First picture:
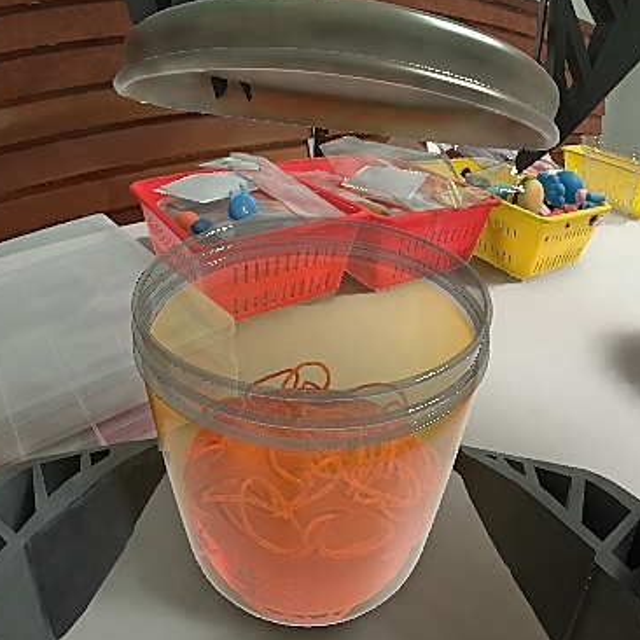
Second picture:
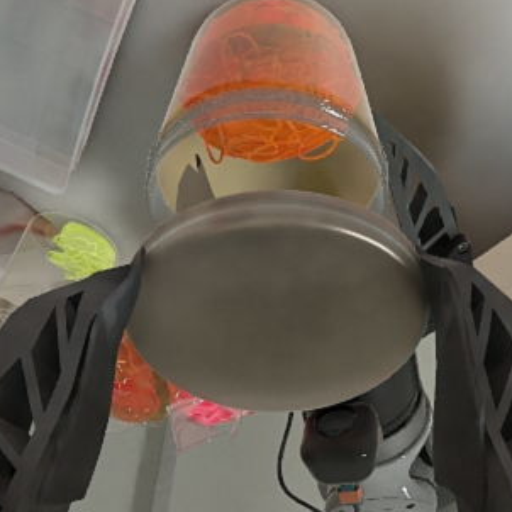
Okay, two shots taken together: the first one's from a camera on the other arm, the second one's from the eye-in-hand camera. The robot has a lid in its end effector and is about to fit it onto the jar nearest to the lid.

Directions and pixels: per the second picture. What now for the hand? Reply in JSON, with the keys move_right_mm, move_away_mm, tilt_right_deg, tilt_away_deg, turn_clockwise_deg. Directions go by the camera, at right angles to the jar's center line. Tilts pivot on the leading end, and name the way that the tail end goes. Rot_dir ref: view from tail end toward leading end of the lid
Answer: {"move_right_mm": -4.2, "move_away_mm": -0.8, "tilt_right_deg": 0, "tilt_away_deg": 15, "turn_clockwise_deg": 0}
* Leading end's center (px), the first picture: (335, 114)
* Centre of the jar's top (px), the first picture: (313, 275)
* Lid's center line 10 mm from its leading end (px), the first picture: (342, 64)
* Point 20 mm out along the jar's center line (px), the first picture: (315, 190)
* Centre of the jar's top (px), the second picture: (265, 213)
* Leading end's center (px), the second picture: (275, 314)
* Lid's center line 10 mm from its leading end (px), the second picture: (274, 341)
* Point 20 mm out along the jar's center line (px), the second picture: (263, 264)
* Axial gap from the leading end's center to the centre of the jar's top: 36.4 mm
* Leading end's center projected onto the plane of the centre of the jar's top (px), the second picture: (278, 215)
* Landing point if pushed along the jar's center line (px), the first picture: (329, 280)
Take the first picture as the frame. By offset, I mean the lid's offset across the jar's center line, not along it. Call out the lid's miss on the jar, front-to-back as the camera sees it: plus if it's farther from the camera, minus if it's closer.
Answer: -2.2 mm
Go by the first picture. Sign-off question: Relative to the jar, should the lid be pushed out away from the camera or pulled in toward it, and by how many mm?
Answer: Out away from the camera, 2.2 mm
